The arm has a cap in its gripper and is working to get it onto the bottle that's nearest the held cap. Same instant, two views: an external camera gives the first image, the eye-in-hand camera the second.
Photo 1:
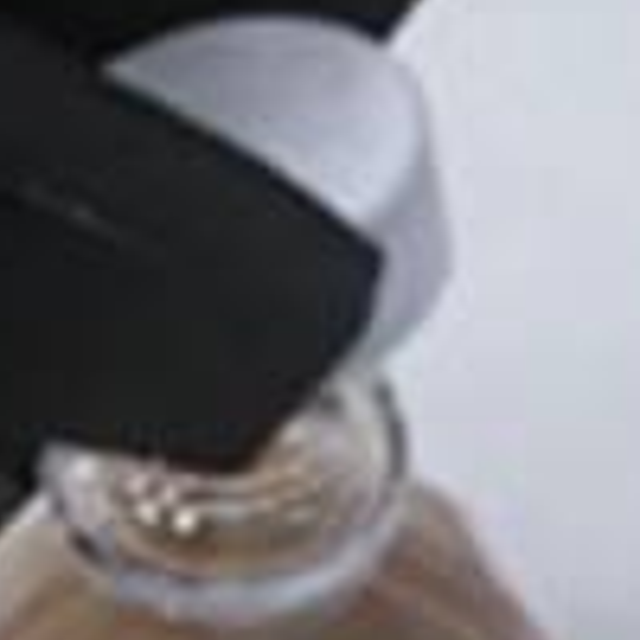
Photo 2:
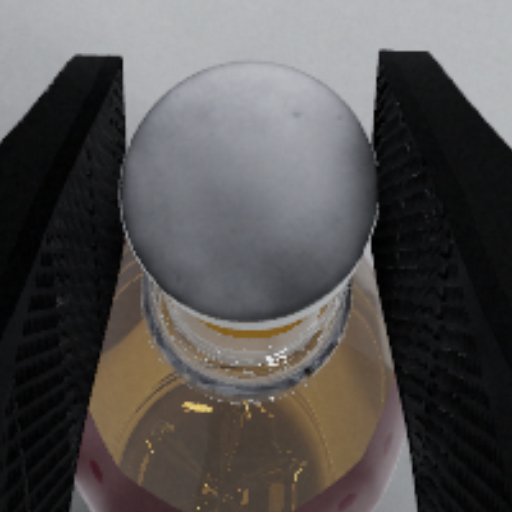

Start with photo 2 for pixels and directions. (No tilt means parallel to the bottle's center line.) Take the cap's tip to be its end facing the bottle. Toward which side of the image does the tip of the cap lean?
Right
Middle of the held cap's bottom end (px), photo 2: (252, 202)

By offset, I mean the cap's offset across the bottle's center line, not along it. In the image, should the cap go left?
No

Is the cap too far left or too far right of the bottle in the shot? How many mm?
Left, 0.8 mm

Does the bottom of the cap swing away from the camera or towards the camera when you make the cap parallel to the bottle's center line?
Towards

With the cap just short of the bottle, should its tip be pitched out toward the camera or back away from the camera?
Out toward the camera
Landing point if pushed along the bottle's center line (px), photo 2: (249, 229)
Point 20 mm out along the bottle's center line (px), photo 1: (212, 174)
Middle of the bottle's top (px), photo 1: (223, 350)
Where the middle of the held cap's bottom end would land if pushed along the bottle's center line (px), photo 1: (258, 350)
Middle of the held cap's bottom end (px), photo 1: (254, 269)
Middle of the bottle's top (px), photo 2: (252, 249)
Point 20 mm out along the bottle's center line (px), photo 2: (260, 189)

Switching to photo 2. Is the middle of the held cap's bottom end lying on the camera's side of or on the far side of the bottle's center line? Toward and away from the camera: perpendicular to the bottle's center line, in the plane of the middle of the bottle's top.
Far side
